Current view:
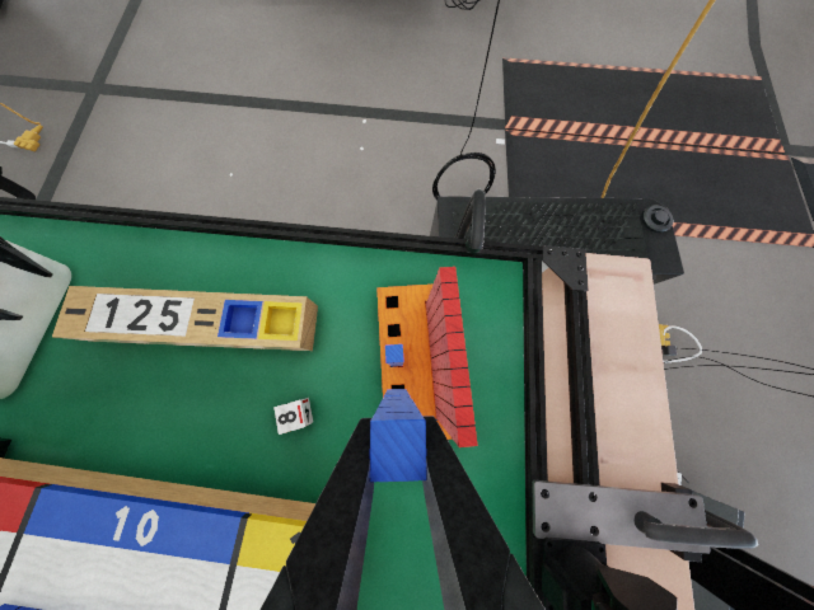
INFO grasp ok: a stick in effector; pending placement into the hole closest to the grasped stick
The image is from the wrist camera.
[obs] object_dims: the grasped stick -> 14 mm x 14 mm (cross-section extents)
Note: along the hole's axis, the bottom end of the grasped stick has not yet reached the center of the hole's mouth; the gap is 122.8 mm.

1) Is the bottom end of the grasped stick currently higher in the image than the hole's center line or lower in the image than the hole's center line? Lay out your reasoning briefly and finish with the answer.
Leading end at (396, 399), hole at (398, 391)
Gap along the axis ≈ 122.8 mm
Pushed straight in, it lands at (398, 389)
Its miss has a component of 2.5 px up in the image
Scale that way ≈ 0.89 px/mm
Offset = 2.5 / 0.89 = 2.8 mm
Answer: higher
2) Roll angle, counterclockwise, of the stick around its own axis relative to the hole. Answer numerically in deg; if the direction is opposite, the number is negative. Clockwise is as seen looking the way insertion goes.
-4
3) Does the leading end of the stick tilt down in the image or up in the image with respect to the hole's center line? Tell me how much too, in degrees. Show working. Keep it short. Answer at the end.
Leading end at (396, 399)
50 mm back along its center line: (396, 407)
If it were straight, that would be at (395, 407)
The difference has a component of 0.4 px up in the image
At about 1.88 px/mm, that's 0.4 / 1.88 = 0.2 mm
Its tail end leans asin(0.2 / 50) = 0° that way
Answer: 0°
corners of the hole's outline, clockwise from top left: (390, 384), (404, 383), (405, 398), (391, 399)
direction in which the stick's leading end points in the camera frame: [-0.04, 0.24, 0.97]
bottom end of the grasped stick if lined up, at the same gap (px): (396, 403)
